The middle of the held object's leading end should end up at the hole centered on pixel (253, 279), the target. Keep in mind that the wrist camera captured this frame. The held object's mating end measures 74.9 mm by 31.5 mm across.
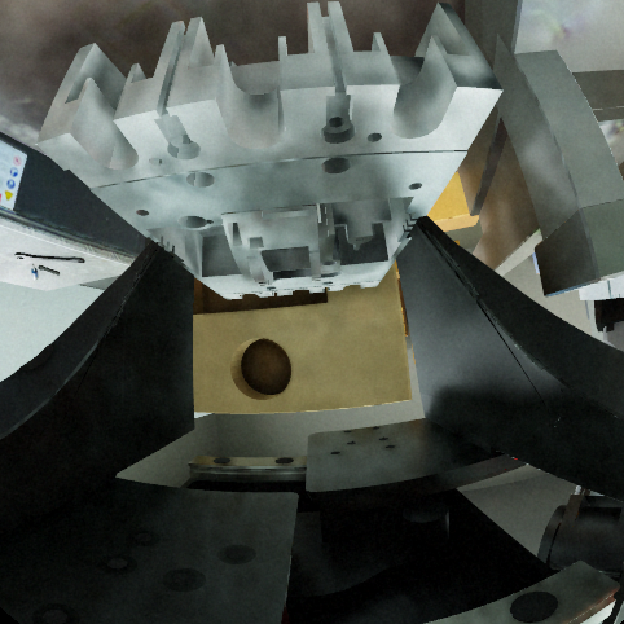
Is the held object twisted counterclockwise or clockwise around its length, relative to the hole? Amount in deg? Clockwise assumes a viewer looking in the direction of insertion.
0°

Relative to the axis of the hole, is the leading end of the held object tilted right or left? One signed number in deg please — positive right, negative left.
-6

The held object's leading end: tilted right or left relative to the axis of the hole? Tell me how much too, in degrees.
6° left

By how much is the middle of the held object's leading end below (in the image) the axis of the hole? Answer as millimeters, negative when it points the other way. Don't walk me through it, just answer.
-6.6

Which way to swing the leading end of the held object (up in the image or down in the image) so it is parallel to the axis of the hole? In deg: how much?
4° up

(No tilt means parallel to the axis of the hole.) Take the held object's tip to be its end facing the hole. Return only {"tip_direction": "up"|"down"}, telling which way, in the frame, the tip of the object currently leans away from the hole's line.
{"tip_direction": "down"}
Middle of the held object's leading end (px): (298, 263)
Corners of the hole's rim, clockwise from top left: (189, 257), (321, 240), (328, 302), (190, 314)
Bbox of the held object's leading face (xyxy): [226, 229, 376, 299]
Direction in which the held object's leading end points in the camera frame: [0.00, 0.35, 0.94]
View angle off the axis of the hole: 20°
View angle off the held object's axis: 17°
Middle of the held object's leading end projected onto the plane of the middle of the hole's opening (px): (300, 266)
